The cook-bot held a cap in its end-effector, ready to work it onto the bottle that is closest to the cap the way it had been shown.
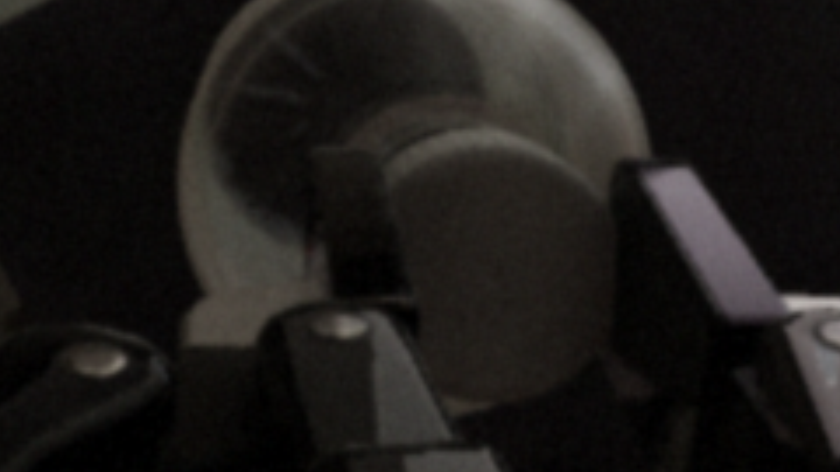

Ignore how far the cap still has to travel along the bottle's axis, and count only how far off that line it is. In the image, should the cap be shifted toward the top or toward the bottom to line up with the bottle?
Toward the top

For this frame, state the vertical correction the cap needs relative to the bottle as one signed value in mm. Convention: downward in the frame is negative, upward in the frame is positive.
+2 mm

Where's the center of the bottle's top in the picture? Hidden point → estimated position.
(445, 220)

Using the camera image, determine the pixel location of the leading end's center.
(473, 255)

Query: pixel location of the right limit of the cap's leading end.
(601, 255)

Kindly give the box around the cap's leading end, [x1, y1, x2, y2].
[346, 129, 601, 379]

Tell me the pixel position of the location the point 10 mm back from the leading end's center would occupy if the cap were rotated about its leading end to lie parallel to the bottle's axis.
(487, 271)
